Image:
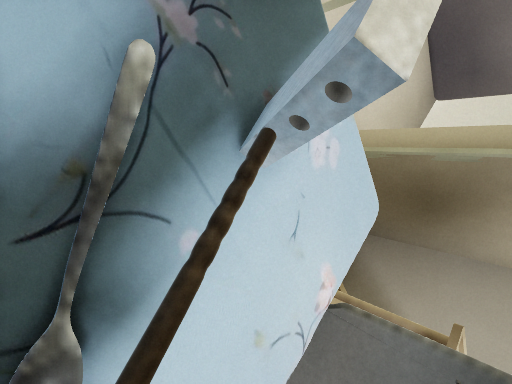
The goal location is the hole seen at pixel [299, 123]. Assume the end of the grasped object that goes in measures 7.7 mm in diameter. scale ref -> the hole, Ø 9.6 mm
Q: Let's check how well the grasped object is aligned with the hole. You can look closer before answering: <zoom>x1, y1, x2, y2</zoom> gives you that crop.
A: <zoom>220, 60, 340, 180</zoom>
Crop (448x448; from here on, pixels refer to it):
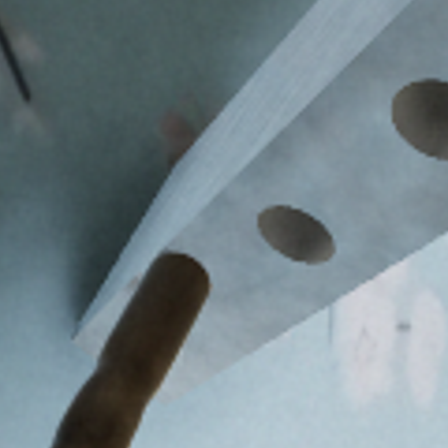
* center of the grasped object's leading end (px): (182, 273)
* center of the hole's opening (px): (295, 235)
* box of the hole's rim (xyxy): [257, 205, 334, 263]
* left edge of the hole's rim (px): (258, 214)
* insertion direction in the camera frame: [0.46, -0.83, 0.30]
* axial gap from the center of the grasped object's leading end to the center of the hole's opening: 8.9 mm
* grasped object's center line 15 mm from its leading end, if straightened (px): (121, 377)
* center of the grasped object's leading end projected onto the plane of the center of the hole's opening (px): (216, 215)
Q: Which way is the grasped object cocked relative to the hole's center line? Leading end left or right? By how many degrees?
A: left, 2°
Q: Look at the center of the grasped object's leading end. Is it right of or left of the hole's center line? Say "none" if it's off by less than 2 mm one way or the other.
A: left
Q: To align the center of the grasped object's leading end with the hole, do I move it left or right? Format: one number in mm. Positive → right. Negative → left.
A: +9.1
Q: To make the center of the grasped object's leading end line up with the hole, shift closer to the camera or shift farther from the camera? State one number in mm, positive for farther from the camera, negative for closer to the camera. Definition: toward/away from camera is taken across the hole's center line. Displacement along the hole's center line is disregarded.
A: -4.5
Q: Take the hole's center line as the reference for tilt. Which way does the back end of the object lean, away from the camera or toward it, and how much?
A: Toward the camera, 13 degrees.
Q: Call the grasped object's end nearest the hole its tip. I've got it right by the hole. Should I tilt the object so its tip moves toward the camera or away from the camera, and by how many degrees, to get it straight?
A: Tip toward the camera, 13°
